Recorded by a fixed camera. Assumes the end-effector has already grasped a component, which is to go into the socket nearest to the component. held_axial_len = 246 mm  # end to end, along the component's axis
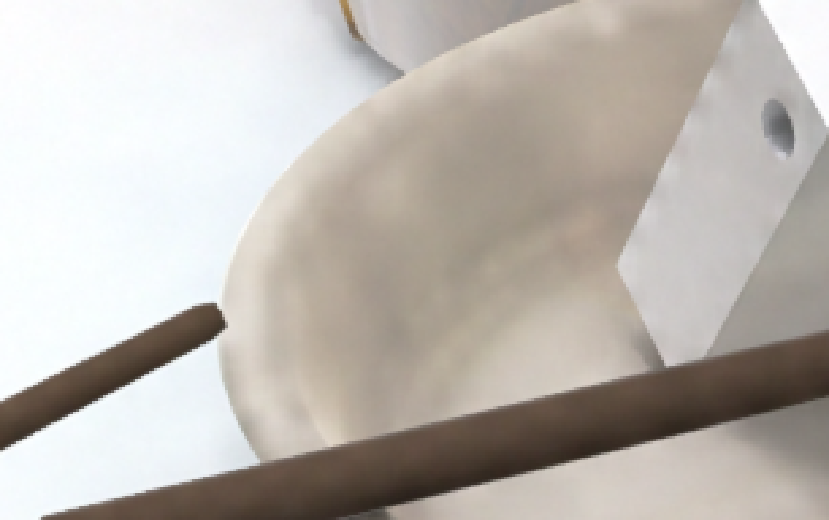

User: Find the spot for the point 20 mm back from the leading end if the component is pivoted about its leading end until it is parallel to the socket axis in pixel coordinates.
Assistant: (39, 362)
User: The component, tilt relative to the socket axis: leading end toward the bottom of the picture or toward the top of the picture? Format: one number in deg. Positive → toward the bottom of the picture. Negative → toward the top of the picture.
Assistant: -12
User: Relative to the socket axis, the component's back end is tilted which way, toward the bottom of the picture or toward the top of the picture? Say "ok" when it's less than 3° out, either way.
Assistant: Down
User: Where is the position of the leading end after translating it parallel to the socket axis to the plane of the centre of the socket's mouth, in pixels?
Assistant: (776, 166)
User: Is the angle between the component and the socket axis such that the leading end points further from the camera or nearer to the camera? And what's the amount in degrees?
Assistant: Nearer, 6°
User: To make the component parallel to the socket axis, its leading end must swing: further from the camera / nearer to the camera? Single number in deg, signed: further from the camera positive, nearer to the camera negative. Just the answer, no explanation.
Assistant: 6
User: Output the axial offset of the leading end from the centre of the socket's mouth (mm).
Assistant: 67.1 mm
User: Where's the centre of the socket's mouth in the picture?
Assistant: (778, 129)
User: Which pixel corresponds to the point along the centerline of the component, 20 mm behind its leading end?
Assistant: (49, 401)
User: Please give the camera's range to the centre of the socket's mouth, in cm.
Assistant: 34.8 cm
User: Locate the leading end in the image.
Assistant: (219, 314)
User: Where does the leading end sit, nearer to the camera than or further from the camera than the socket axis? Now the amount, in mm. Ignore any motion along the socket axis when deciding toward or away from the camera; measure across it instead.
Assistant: Further, 2.7 mm
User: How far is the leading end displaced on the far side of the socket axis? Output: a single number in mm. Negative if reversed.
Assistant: 2.7
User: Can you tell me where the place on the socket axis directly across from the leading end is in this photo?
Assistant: (217, 276)
